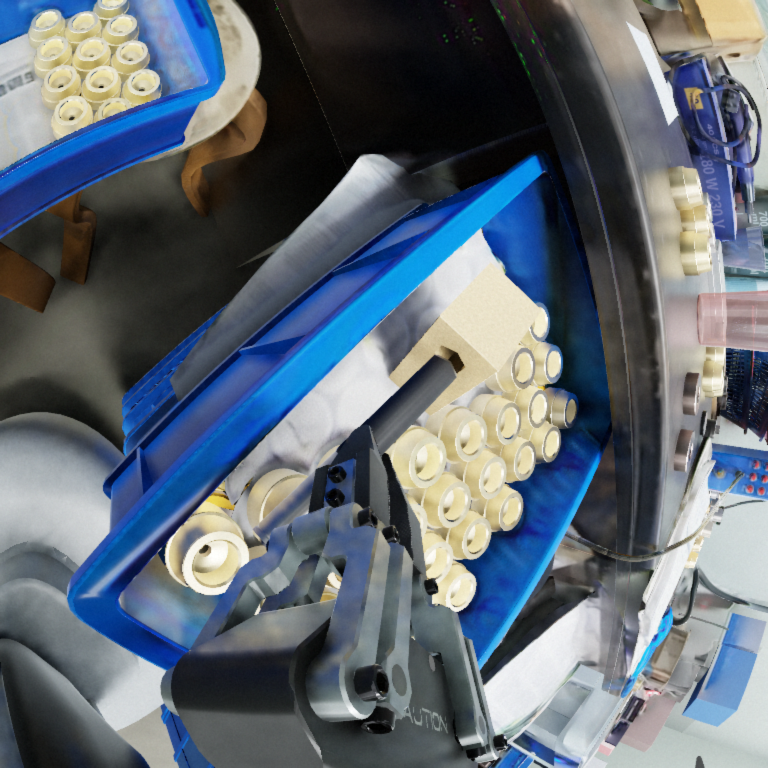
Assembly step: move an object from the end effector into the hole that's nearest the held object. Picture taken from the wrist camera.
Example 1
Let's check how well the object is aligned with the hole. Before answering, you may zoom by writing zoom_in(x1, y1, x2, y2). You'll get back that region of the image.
zoom_in(330, 310, 500, 480)
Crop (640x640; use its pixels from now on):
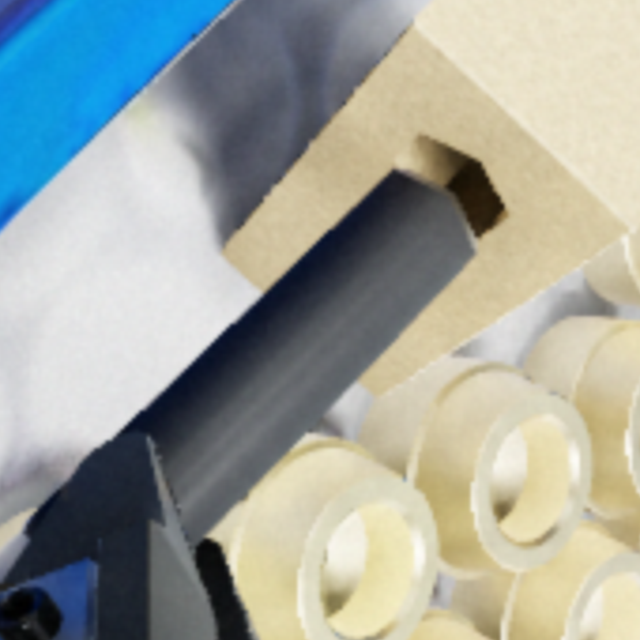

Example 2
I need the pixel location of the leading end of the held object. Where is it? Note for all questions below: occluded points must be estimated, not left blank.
(430, 213)

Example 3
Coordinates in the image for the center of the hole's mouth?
(451, 187)

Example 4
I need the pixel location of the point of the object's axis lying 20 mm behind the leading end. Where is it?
(331, 314)

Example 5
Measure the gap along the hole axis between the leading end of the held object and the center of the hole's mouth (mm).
6.1 mm

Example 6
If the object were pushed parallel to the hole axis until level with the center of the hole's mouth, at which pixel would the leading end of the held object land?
(456, 183)

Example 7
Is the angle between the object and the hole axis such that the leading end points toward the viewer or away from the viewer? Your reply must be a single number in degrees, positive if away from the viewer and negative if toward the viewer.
+1

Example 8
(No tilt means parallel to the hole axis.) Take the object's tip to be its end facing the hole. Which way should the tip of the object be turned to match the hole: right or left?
Left

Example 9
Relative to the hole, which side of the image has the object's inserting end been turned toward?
Right

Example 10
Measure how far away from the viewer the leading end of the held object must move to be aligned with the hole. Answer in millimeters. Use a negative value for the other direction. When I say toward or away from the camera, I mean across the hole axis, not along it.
+1.6

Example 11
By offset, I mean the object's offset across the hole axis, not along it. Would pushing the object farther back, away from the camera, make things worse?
No
